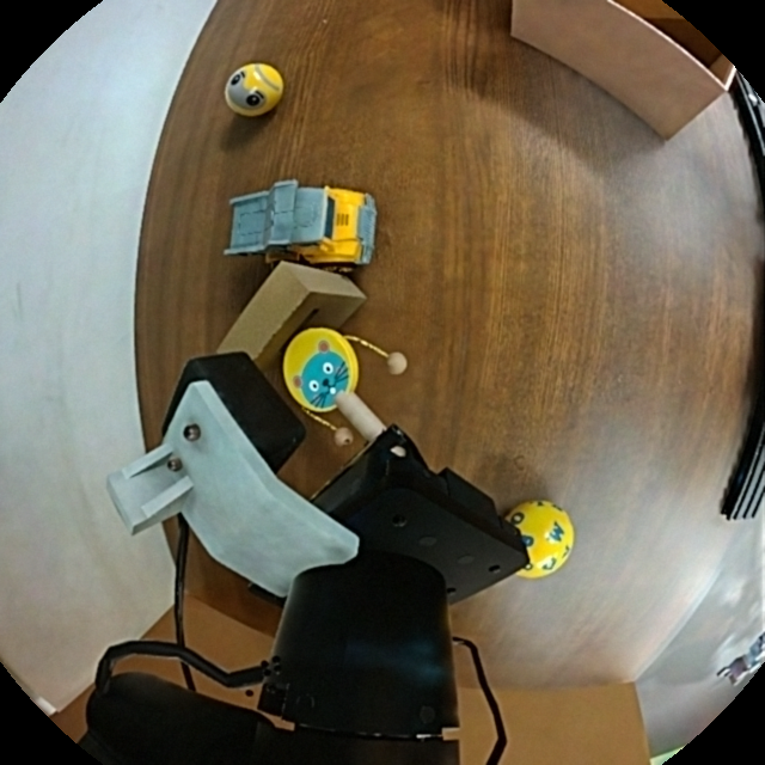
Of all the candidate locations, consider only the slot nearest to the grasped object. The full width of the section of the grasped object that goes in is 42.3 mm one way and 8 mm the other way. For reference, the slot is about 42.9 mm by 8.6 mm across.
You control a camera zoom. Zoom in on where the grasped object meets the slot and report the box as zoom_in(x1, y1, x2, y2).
zoom_in(220, 260, 420, 460)
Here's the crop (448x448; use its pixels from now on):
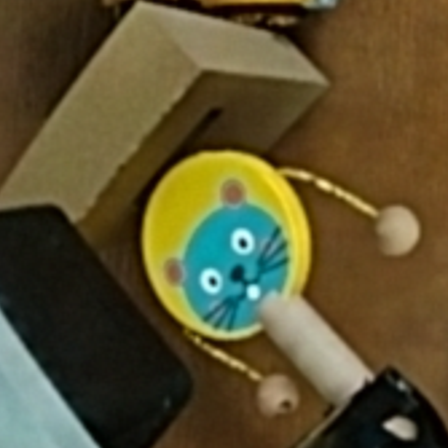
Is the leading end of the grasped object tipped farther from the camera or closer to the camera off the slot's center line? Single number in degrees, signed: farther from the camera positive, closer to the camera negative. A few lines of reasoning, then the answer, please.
If it were straight, the grasped object would be seen about 73° from end-on
It's seen about 65° from end-on
Its tail end leans 73 - 65 = 8° closer to the camera, so its leading end points farther from the camera
Answer: 8
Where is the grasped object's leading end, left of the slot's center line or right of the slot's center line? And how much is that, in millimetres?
left, 5.0 mm
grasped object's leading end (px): (166, 182)
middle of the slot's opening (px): (171, 162)
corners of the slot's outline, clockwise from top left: (211, 108), (225, 108), (137, 210), (121, 214)
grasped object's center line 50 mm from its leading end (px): (279, 309)
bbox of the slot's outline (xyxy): [121, 108, 225, 214]
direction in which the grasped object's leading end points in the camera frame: [-0.68, -0.71, 0.16]
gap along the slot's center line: 3.0 mm
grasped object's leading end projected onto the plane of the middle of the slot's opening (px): (160, 175)
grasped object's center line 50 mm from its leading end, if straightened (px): (280, 313)
